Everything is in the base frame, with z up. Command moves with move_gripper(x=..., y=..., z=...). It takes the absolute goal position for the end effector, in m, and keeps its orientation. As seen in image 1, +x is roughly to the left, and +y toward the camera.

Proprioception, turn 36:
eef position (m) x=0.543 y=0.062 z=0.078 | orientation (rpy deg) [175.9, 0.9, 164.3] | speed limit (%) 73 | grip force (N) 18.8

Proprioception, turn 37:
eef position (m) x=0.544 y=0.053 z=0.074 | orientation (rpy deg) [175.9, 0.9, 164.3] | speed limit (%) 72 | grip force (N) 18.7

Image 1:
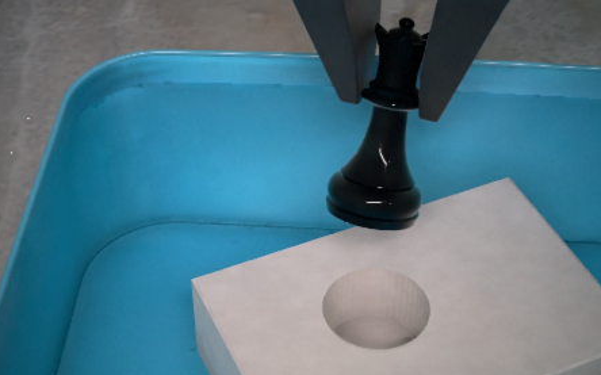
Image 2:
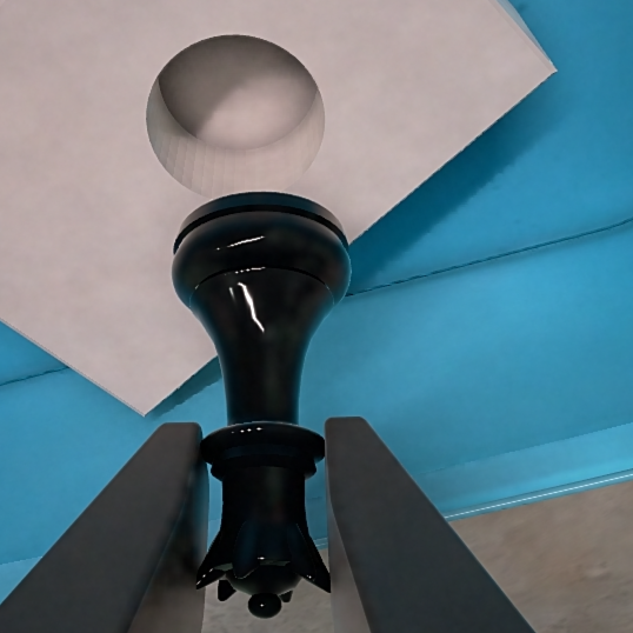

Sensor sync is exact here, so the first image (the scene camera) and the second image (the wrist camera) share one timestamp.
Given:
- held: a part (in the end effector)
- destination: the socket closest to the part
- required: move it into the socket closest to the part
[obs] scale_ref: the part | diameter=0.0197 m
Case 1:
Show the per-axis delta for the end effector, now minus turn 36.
x=0.001 y=-0.009 z=-0.004

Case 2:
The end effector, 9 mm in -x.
move_gripper(x=0.535, y=0.053, z=0.074)

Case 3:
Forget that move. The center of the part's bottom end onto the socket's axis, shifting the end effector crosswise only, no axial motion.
move_gripper(x=0.542, y=0.057, z=0.074)
